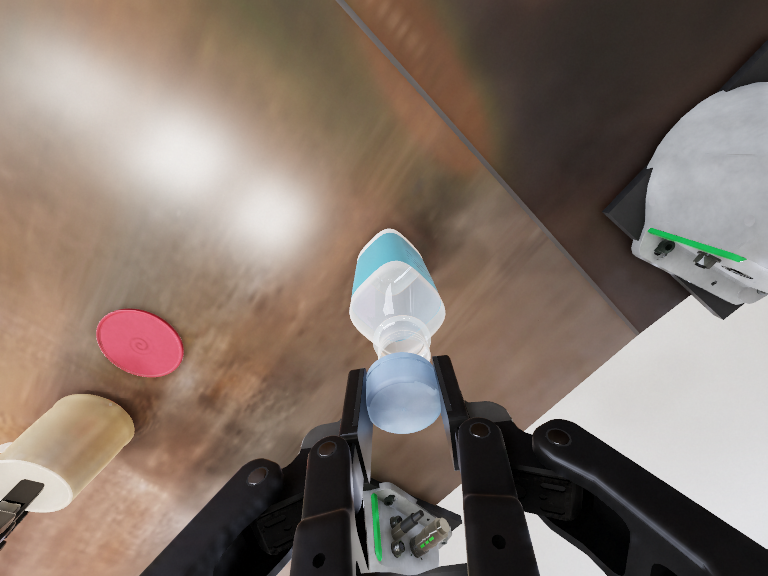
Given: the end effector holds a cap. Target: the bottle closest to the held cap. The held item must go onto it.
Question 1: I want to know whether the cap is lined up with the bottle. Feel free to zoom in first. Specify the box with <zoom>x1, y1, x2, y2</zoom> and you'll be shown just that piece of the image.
<zoom>360, 290, 490, 420</zoom>
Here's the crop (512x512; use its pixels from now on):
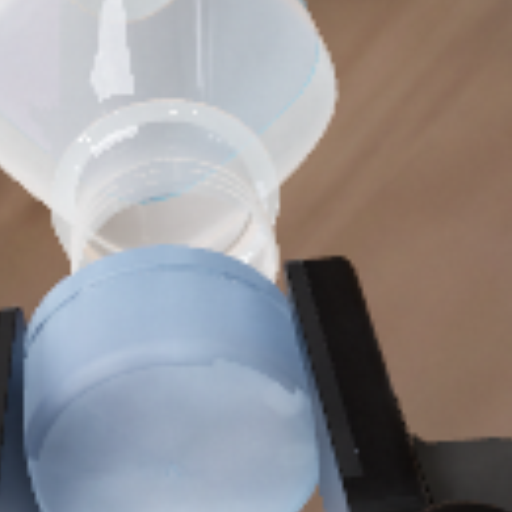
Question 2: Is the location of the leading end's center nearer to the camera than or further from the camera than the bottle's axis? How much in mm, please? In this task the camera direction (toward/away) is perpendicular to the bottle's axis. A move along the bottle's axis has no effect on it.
Nearer, 6.2 mm
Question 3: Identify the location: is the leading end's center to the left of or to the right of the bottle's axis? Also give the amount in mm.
Left, 2.9 mm
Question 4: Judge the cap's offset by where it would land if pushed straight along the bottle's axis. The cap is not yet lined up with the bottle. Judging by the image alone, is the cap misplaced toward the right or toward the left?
Toward the left
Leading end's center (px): (162, 354)
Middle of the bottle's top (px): (175, 273)
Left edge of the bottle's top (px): (72, 286)
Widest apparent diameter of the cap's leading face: 281 px
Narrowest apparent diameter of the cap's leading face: 214 px
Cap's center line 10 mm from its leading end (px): (169, 424)
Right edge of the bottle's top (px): (279, 259)
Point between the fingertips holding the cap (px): (163, 357)
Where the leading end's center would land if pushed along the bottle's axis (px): (147, 236)
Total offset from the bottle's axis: 6.8 mm
